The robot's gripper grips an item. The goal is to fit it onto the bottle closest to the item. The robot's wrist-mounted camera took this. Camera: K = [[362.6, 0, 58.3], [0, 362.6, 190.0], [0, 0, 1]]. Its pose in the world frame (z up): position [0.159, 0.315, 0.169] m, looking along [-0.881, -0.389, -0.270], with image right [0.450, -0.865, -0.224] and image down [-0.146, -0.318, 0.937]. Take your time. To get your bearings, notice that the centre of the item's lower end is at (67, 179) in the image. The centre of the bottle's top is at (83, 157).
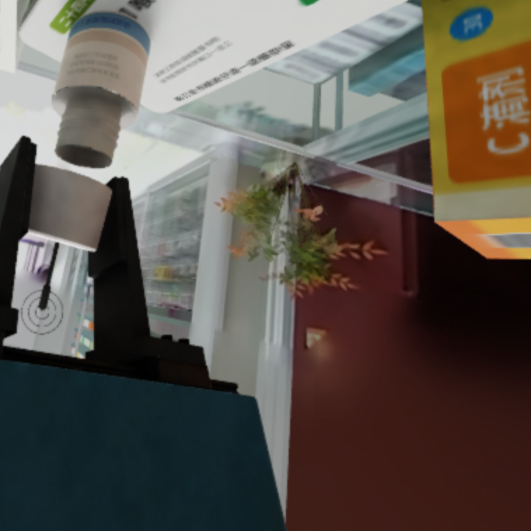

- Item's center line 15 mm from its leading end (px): (57, 212)
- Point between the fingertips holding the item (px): (65, 173)
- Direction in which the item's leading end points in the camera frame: [0.28, -0.95, 0.15]
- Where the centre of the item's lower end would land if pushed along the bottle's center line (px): (72, 154)
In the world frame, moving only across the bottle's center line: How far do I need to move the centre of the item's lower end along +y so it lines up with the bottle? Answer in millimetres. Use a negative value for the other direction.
-4
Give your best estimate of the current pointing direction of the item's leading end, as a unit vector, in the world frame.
[0.13, 0.00, -0.99]
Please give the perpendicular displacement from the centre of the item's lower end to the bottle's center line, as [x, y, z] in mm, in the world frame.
[1.8, -4.3, 0.0]
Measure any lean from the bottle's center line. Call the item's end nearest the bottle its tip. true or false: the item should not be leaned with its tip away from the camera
false
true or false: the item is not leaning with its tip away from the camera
true
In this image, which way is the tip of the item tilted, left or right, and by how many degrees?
Right, 3 degrees
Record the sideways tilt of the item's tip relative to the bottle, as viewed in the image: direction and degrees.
Right, 3°
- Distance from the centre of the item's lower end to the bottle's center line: 5 mm
